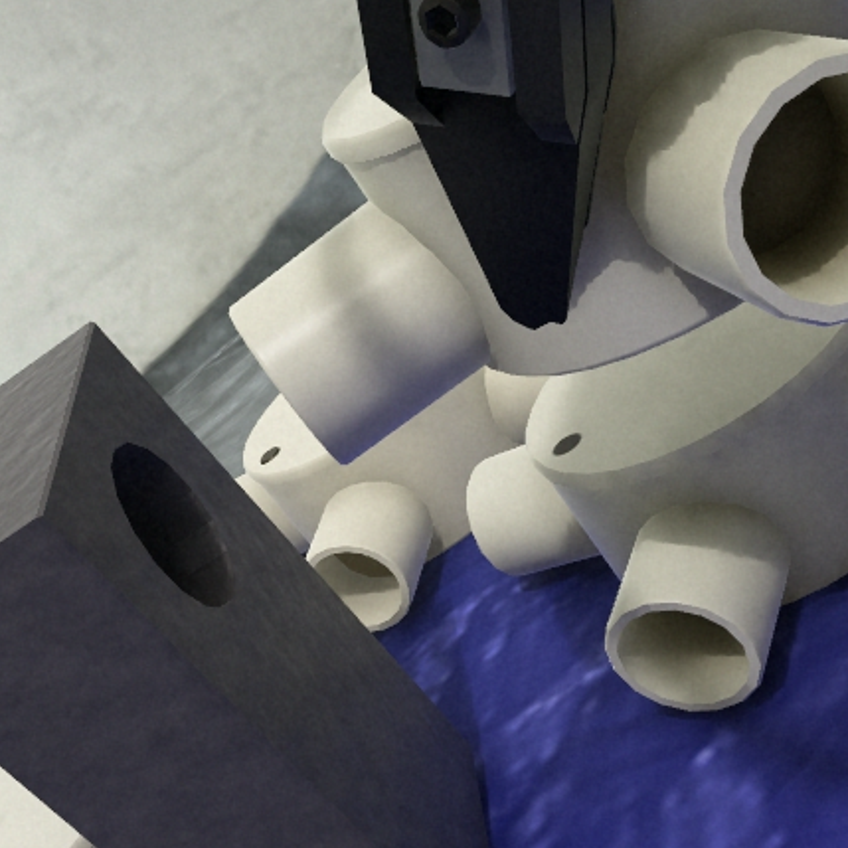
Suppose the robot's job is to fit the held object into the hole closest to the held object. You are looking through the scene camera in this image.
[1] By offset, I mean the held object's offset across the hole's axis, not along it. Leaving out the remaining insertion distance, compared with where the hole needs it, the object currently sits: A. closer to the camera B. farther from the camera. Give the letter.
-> A
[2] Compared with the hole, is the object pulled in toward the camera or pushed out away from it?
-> Pulled in
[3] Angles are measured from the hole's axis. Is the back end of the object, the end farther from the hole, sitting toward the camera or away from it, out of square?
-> Away from it
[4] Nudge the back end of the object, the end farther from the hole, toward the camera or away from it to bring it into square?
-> Toward the camera
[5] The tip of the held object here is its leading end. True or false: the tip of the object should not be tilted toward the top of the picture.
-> False
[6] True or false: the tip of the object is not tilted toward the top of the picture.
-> True
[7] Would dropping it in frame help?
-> Yes
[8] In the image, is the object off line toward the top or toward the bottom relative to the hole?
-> Toward the top
